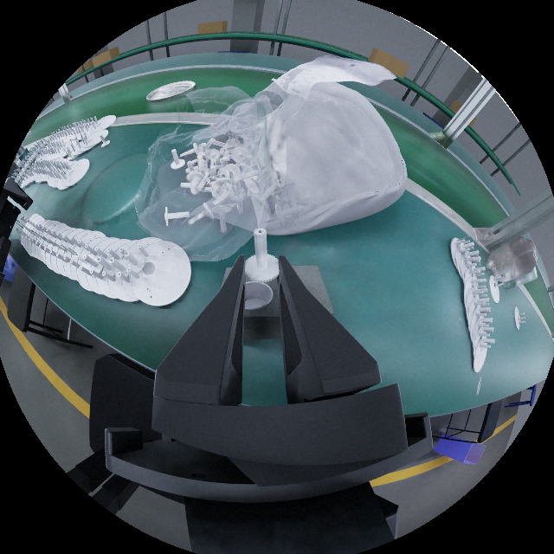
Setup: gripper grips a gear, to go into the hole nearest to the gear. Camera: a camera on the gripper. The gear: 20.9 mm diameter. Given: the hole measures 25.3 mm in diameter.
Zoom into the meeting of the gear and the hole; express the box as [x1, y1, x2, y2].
[200, 220, 340, 360]
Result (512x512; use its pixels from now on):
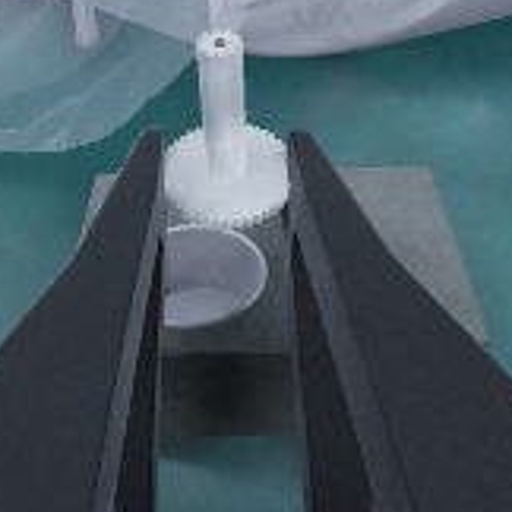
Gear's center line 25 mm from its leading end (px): (220, 57)
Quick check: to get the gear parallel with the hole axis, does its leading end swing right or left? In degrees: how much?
Left, 1.1°
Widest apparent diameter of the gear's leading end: 133 px
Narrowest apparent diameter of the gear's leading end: 100 px
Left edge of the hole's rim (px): (123, 276)
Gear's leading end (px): (227, 182)
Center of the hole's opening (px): (191, 271)
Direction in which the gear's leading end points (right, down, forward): [-0.02, 0.63, 0.78]
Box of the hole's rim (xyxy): [123, 227, 261, 322]
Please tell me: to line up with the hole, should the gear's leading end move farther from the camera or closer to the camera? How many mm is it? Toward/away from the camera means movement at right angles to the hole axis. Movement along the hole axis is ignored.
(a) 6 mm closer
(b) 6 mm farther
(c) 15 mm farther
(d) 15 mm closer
b
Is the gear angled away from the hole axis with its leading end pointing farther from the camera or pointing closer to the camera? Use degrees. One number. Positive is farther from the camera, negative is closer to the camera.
13.1
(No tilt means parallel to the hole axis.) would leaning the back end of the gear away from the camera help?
yes
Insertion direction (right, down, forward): [-0.01, 0.79, 0.61]
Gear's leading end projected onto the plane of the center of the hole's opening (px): (232, 292)
